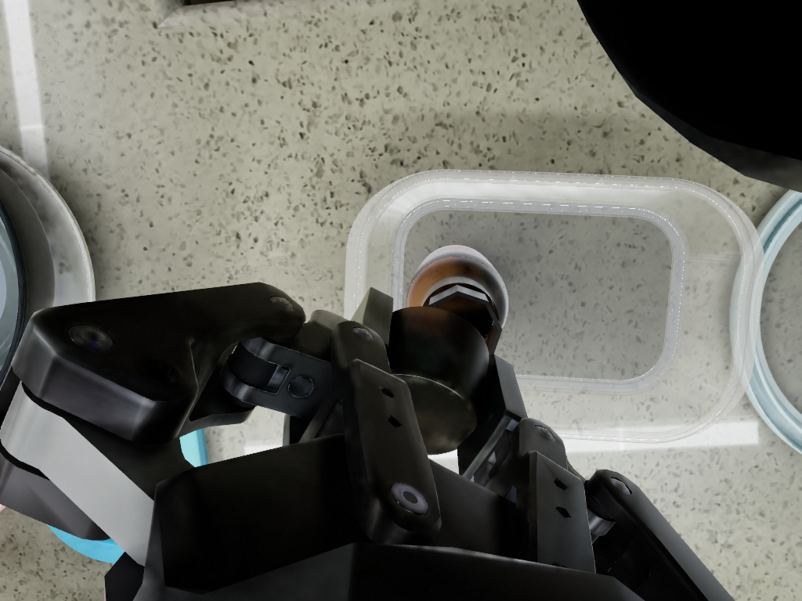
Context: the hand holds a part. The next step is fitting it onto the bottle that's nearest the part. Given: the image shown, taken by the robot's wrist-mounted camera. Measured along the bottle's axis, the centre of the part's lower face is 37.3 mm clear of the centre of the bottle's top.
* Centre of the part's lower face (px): (430, 350)
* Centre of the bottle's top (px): (460, 332)
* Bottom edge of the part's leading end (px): (437, 390)
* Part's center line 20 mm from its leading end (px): (415, 403)
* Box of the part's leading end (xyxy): [373, 305, 488, 390]
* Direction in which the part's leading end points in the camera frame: [0.23, -0.64, 0.73]
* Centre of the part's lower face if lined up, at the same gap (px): (462, 355)
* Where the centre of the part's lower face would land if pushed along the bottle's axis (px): (433, 328)
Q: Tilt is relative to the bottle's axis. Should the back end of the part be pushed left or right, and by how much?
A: Right, 10°
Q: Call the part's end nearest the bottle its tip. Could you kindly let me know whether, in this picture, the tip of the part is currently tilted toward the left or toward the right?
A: The tip is tilted toward the right.
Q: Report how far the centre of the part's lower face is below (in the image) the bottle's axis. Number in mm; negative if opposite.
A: -1.3
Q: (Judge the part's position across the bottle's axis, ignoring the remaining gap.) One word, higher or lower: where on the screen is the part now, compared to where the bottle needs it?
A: higher
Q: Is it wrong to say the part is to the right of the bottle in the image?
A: Yes
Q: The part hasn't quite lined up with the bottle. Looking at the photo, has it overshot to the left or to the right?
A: It has overshot to the left.
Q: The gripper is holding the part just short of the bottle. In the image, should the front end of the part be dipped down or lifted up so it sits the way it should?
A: down
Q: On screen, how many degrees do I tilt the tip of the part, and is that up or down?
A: 33°, down
